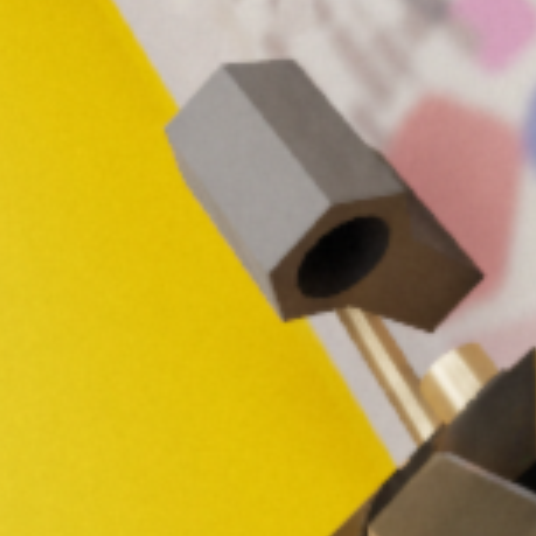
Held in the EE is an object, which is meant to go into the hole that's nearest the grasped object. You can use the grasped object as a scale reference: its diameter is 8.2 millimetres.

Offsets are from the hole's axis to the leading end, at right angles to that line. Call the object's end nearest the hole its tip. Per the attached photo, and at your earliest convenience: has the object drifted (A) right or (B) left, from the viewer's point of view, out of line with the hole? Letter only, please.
A

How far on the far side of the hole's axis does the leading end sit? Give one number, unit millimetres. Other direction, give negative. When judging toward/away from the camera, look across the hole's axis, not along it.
+8

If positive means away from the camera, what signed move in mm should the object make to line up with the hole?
-8 mm
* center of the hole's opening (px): (344, 257)
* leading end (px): (450, 368)
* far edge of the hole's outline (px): (361, 280)
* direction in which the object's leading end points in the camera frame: [-0.57, -0.64, 0.52]
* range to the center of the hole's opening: 15.5 cm
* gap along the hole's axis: 15 mm
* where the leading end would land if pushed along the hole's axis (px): (378, 276)
